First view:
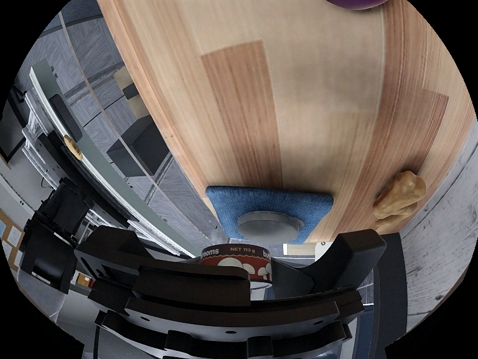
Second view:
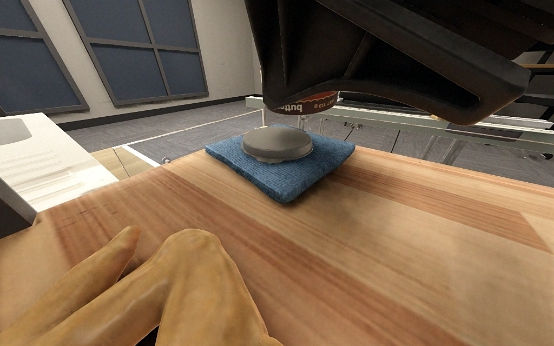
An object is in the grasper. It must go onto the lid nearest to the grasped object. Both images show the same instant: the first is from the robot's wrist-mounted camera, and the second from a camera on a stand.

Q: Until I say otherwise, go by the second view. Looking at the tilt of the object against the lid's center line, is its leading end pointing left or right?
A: right

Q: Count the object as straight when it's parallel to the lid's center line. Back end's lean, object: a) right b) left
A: b

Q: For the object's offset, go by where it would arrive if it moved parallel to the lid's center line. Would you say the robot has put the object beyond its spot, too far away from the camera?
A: Yes

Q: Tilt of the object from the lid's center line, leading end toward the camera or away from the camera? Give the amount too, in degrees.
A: 10° away

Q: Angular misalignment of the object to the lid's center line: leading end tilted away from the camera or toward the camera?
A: away
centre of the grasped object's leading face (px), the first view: (235, 256)
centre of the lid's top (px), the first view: (267, 234)
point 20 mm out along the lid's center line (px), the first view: (265, 253)
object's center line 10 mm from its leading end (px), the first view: (235, 266)
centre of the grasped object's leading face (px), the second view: (299, 100)
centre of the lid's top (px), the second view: (277, 136)
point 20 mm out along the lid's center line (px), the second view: (277, 113)
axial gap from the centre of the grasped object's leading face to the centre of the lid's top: 27.8 mm
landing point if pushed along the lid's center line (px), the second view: (297, 130)
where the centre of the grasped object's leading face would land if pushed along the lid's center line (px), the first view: (241, 230)

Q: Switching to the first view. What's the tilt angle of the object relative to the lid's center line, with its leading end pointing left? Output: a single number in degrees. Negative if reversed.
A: +11

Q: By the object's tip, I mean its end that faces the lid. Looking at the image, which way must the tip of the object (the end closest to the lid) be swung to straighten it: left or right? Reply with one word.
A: right
